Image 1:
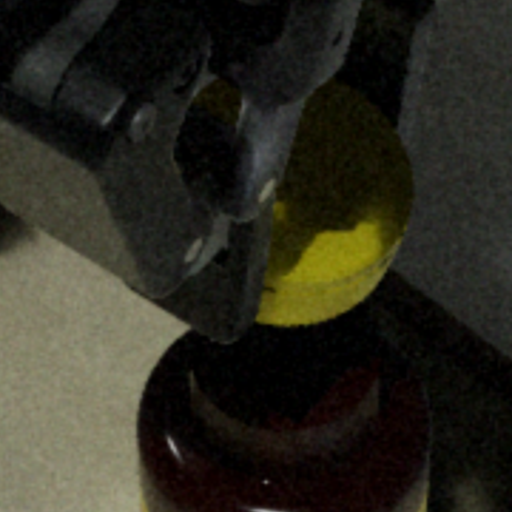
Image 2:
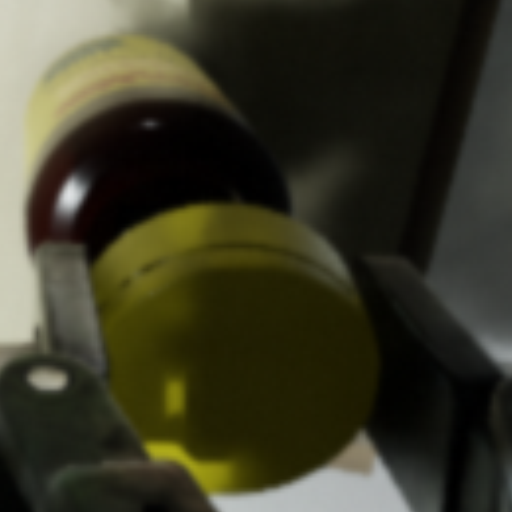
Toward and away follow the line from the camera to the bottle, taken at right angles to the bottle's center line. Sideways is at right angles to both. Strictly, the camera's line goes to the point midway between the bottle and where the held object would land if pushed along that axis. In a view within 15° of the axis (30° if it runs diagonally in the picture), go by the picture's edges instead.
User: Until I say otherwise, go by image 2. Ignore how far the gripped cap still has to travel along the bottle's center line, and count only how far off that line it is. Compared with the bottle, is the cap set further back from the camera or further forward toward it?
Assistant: Further forward
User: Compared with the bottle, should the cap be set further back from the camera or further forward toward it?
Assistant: Further back
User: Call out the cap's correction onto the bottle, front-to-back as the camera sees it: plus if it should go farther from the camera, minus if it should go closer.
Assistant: +2.8 mm
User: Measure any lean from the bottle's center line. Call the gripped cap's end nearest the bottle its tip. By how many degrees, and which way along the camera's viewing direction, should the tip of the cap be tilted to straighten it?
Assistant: 14° away from the camera
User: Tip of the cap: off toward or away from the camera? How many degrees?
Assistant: Toward, 14°
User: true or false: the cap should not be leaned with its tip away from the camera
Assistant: false
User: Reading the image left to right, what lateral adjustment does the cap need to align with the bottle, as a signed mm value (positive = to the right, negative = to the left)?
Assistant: -2.7 mm
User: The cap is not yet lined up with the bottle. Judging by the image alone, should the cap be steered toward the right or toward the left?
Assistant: Toward the left
